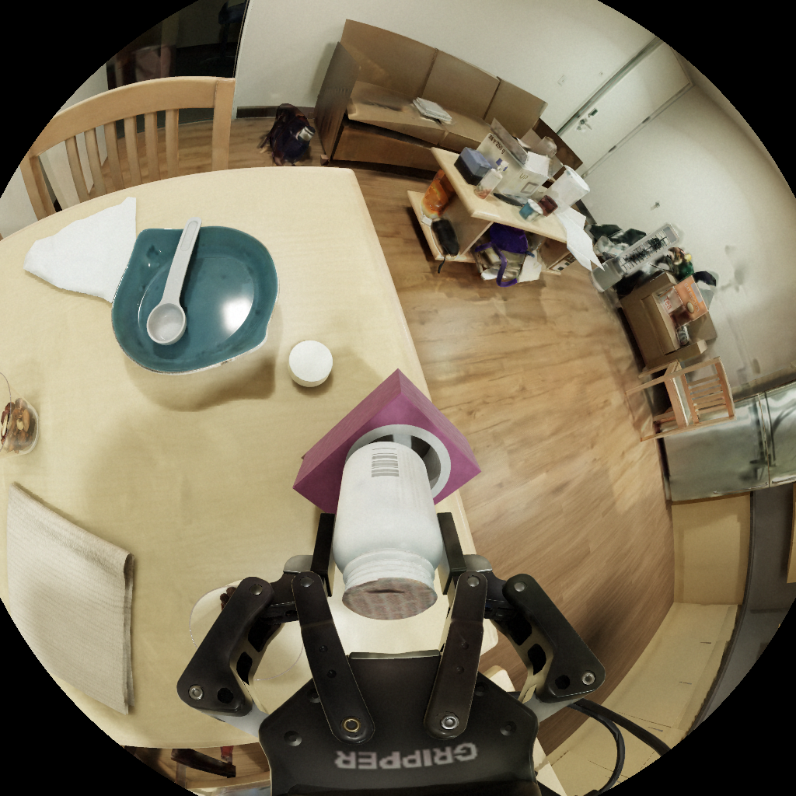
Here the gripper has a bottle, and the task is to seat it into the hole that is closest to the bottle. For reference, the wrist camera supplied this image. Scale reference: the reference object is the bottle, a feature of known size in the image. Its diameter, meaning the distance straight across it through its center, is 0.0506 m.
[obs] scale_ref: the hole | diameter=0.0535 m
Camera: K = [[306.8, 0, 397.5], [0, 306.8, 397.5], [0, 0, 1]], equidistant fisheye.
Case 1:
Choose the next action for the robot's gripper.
Move the bottle 8.1 mm right. Then guide it straight in.
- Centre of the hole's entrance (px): [397, 471]
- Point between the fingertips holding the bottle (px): [386, 523]
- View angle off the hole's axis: 36°
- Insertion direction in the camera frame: [-0.04, -0.38, 0.92]
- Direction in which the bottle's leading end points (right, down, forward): [-0.06, -0.39, 0.92]
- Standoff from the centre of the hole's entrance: 2.8 mm
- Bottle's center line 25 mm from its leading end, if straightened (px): [385, 501]
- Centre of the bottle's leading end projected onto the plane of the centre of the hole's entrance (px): [384, 472]
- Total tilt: 1°
